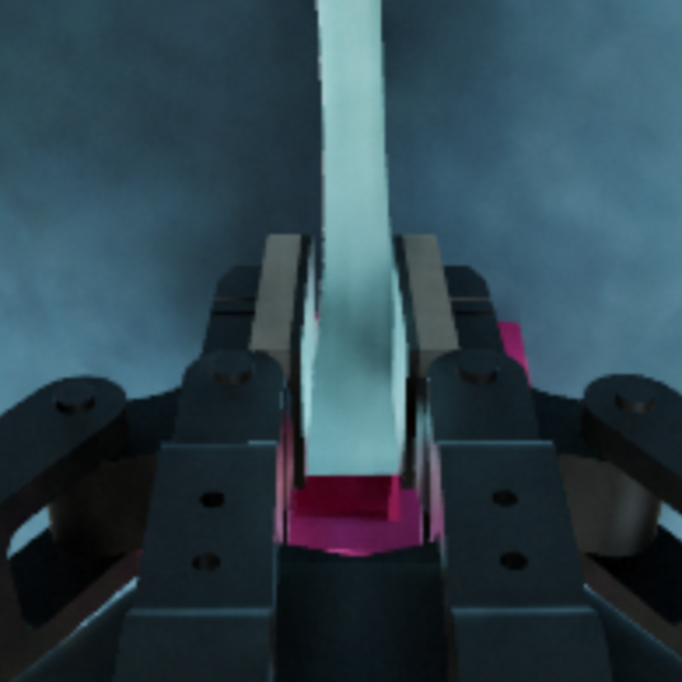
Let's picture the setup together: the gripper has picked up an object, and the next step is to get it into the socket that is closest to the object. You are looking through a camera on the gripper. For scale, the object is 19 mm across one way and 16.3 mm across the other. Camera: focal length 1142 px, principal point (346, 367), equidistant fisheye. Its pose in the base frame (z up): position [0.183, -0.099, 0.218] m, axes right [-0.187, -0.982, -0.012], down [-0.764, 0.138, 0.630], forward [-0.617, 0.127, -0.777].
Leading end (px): (346, 447)
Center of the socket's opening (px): (347, 475)
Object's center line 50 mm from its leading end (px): (339, 146)
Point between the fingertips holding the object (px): (352, 311)
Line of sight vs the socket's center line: 46 degrees
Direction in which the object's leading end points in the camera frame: [0.02, 0.92, 0.39]
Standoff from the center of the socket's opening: 4.4 mm
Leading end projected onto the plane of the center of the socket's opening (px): (345, 466)
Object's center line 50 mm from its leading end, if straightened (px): (368, 182)
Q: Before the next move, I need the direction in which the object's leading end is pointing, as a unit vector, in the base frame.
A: [-0.95, 0.16, 0.28]
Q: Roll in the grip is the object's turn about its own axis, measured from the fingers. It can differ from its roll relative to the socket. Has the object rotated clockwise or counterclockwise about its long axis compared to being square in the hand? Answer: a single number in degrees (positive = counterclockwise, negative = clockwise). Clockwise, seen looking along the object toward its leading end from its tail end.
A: 0
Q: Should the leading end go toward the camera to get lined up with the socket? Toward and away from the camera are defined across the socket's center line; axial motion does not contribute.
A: Yes
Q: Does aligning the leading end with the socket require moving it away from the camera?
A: No
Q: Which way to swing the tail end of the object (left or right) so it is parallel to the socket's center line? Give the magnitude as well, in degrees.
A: Right, 5 degrees
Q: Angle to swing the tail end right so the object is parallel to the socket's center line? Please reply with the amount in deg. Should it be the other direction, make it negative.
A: 5
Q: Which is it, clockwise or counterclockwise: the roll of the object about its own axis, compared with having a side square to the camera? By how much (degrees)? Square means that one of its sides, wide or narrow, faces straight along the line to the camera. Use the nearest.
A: Clockwise, 1 degree
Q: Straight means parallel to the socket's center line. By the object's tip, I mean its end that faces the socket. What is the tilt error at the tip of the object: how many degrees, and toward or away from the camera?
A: 16° toward the camera
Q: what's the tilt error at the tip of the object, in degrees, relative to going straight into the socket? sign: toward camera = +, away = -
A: +16°
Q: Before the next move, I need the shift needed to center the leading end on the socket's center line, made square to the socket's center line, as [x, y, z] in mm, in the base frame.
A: [-0.1, -0.3, 2.0]
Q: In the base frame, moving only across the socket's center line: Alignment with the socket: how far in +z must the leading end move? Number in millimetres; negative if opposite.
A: 2.0
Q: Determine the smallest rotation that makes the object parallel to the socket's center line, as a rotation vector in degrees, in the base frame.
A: [-4, -16, -5]
